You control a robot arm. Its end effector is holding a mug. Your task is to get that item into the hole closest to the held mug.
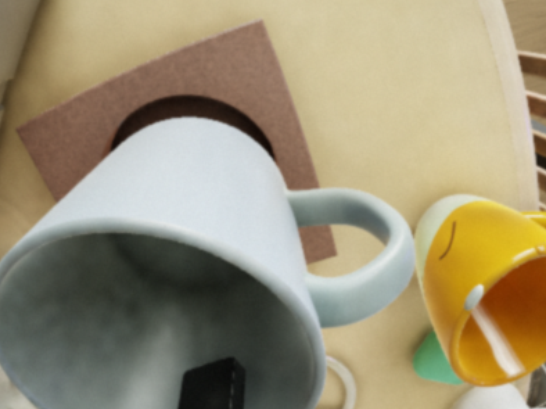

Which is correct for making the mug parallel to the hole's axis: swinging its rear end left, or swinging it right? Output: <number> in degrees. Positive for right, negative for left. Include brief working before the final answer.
Leading end at (193, 208)
50 mm back along its center line: (171, 283)
If it were straight, that would be at (183, 274)
The difference has a component of 10.6 px left
At about 3.22 px/mm, that's 10.6 / 3.22 = 3.3 mm
Its rear end leans asin(3.3 / 50) = 4° that way, so its leading end points right
=> +4

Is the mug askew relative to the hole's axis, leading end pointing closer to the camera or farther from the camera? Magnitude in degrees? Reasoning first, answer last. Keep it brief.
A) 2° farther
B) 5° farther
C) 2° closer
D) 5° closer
Leading end at (193, 208)
50 mm back along its center line: (171, 283)
If it were straight, that would be at (183, 274)
The difference has a component of 11.1 px farther from the camera
At about 2.66 px/mm, that's 11.1 / 2.66 = 4.2 mm
Its rear end leans asin(4.2 / 50) = 5° that way, so its leading end points closer to the camera
=> D

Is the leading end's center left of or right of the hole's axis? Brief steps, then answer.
Leading end at (193, 208), hole at (188, 186)
Gap along the axis ≈ 24.7 mm
Pushed straight in, it lands at (196, 186)
Its miss has a component of 8.4 px right
Scale that way ≈ 2.16 px/mm
Offset = 8.4 / 2.16 = 3.9 mm
=> Right

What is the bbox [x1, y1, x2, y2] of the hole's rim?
[98, 95, 280, 264]

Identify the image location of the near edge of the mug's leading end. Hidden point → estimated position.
(209, 118)

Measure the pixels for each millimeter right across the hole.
2.2

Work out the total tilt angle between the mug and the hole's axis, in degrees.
6
